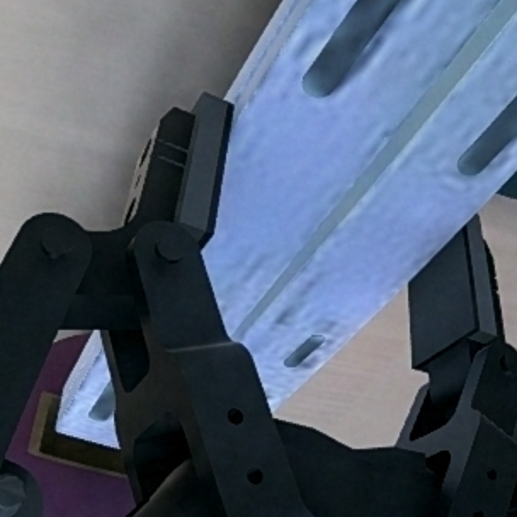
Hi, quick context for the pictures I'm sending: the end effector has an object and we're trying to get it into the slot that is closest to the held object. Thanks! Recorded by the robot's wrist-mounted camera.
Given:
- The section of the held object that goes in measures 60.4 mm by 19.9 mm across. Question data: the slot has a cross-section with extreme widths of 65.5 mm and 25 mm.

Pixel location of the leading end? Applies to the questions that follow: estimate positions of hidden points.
(135, 431)
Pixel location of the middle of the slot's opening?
(126, 445)
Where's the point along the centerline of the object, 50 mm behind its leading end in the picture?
(184, 369)
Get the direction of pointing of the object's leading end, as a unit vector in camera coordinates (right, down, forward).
[-0.47, 0.64, 0.60]
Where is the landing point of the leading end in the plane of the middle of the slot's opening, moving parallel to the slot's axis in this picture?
(129, 441)
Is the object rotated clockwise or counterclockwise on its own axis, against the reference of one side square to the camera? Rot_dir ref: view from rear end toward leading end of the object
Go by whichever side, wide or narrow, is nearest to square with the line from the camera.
counterclockwise
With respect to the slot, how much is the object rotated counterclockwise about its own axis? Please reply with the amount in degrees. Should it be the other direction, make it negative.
0.7
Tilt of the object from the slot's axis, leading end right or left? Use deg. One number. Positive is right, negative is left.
-5.0
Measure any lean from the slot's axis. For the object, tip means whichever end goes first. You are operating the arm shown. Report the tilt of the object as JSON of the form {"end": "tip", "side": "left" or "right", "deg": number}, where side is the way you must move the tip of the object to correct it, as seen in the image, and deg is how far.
{"end": "tip", "side": "right", "deg": 5.0}
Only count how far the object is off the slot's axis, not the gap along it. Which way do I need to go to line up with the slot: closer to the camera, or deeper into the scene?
Closer to the camera.
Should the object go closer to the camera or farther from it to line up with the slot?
Closer
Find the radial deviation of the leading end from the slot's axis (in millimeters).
2.0 mm
